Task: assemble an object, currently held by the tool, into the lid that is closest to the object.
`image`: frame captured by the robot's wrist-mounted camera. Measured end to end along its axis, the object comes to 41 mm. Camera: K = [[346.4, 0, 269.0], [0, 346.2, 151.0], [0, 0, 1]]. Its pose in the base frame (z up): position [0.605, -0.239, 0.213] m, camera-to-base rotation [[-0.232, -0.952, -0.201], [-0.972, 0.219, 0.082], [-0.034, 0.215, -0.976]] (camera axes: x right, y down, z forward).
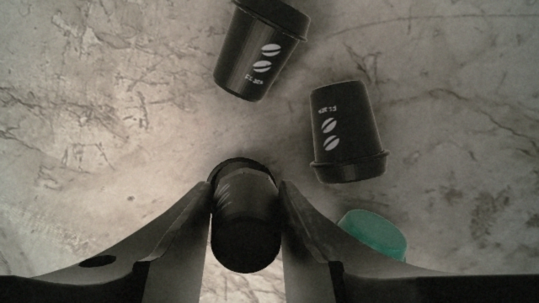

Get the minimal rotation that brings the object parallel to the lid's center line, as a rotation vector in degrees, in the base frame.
[-4, 6, 0]
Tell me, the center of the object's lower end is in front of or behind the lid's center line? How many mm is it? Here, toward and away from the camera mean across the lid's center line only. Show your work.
Leading end at [246, 197], lid at [241, 193]
Gap along the axis ≈ 10.3 mm
Pushed straight in, it lands at [248, 190]
Its miss has a component of 5.0 px toward the viewer
Scale that way ≈ 1.9 px/mm
Offset = 5.0 / 1.9 = 2.6 mm
So: In front, 2.6 mm
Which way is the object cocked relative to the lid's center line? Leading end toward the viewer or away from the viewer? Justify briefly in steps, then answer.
Leading end at [246, 197]
30 mm back along its center line: [246, 230]
If it were straight, that would be at [239, 224]
The difference has a component of 4.1 px away from the viewer
At about 2.4 px/mm, that's 4.1 / 2.4 = 1.7 mm
Its rear end leans asin(1.7 / 30) = 3° that way, so its leading end points toward the viewer
So: Toward
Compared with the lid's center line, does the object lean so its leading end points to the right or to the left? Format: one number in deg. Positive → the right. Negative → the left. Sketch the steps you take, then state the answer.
Leading end at [246, 197]
30 mm back along its center line: [246, 230]
If it were straight, that would be at [239, 224]
The difference has a component of 8.6 px to the right
At about 2.59 px/mm, that's 8.6 / 2.59 = 3.3 mm
Its rear end leans asin(3.3 / 30) = 6° that way, so its leading end points to the left
So: -6
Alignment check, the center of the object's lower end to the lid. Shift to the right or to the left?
Left
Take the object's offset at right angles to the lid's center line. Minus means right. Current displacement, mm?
-3.2 mm
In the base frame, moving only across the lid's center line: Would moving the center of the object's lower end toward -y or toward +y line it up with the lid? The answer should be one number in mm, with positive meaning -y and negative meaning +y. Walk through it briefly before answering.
Move to the right ≈ -3.2 mm, along [-0.51, -0.86, 0.00]
Move away from the viewer ≈ 2.6 mm, along [-0.86, 0.51, 0.00]
y: -3.2 × -0.86 + 2.6 × 0.51 = 4.1 mm
So: -4.1
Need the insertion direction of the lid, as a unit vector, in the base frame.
[0.00, 0.00, -1.00]
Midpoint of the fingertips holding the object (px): [246, 177]
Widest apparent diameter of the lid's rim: 65 px
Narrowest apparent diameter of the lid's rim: 61 px
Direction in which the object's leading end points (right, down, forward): [-0.05, -0.30, 0.95]
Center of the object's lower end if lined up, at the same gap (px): [238, 200]
